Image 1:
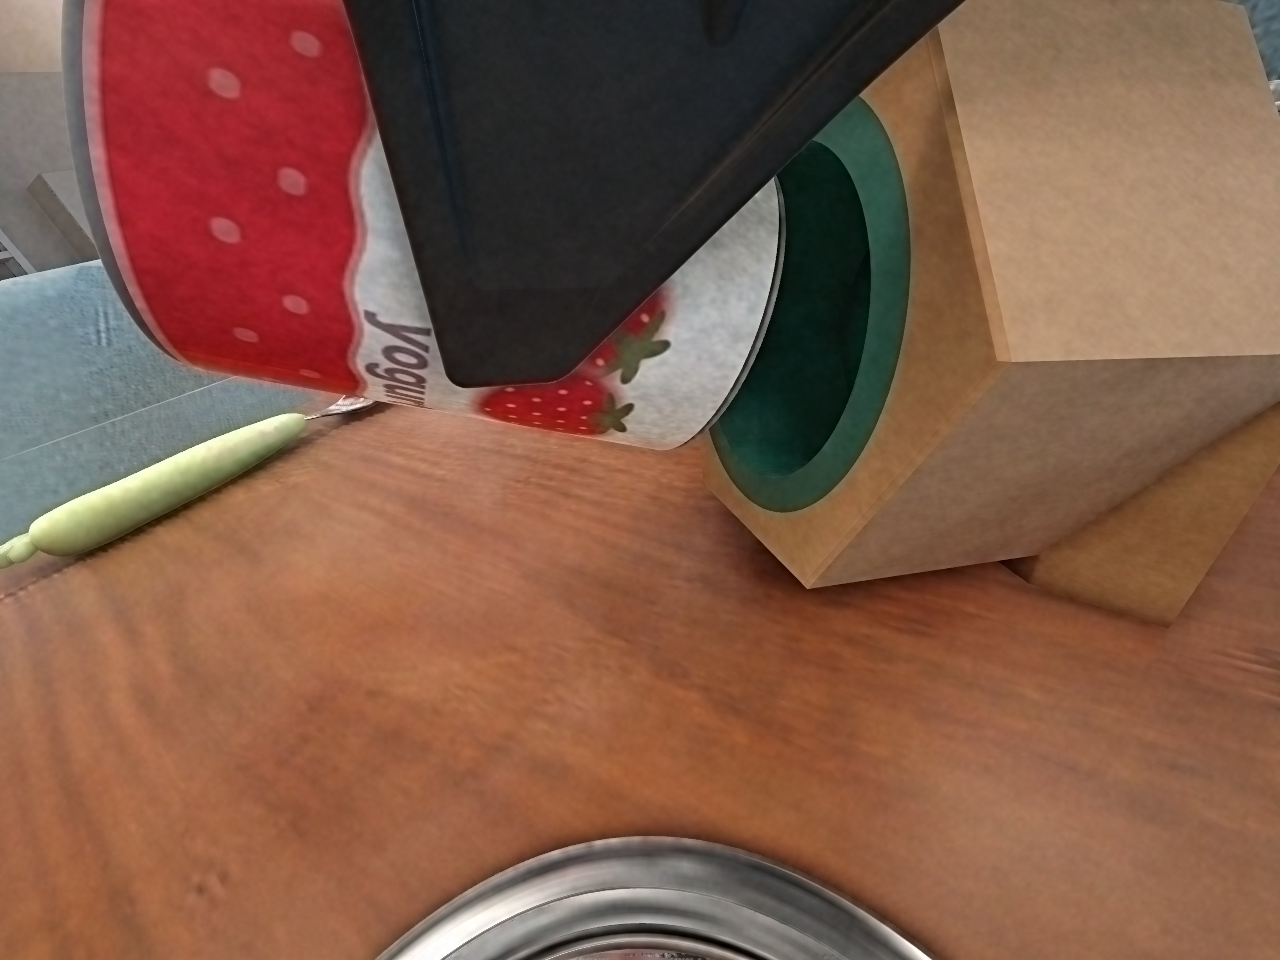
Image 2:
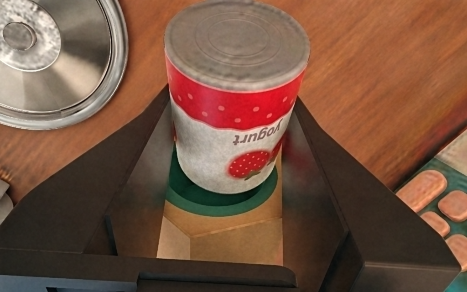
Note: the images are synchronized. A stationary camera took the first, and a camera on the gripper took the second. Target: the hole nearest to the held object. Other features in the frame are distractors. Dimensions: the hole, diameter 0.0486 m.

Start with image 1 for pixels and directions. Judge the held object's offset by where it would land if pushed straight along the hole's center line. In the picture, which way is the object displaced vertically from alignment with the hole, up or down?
Up
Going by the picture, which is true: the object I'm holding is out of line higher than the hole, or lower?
higher
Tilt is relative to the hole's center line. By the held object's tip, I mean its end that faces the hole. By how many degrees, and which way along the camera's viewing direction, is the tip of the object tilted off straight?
7° away from the camera
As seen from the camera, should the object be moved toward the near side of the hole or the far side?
near
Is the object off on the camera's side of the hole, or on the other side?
the other side
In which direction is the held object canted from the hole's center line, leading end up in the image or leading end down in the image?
down
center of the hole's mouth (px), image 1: (763, 325)
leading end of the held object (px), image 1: (691, 313)
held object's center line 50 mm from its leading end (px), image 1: (328, 197)
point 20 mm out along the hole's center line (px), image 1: (642, 326)
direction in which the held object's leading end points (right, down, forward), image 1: [0.91, 0.13, 0.40]
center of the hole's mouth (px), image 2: (215, 168)
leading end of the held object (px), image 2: (226, 151)
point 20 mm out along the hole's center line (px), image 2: (218, 134)
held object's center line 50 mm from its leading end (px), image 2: (235, 64)
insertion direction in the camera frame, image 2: [-0.08, 0.79, 0.60]
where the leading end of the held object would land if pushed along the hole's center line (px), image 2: (225, 169)
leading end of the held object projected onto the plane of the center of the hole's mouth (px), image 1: (752, 313)
